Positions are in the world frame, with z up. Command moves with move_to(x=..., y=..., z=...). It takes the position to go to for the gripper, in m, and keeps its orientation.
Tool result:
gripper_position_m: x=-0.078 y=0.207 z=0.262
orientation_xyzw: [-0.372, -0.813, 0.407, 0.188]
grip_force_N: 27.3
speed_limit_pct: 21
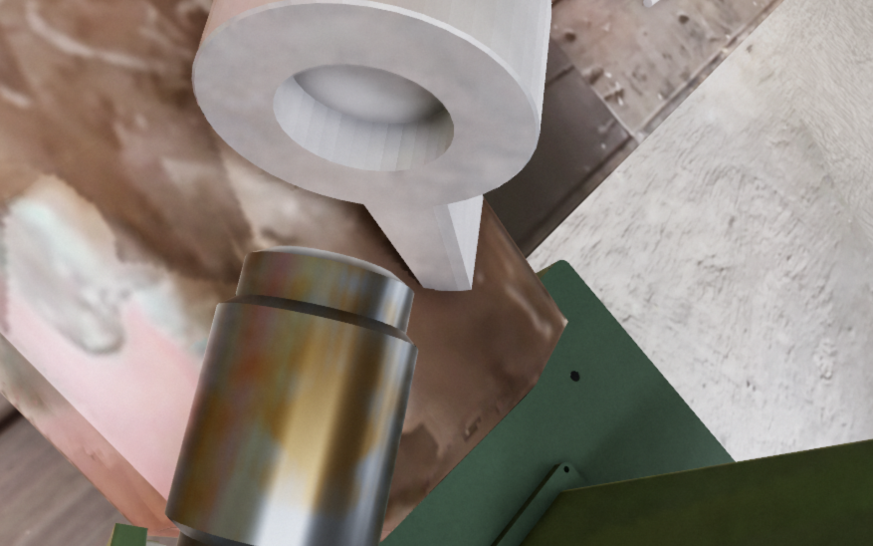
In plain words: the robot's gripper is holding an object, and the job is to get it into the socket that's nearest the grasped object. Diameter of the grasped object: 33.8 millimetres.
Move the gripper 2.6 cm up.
move_to(x=-0.078, y=0.207, z=0.288)
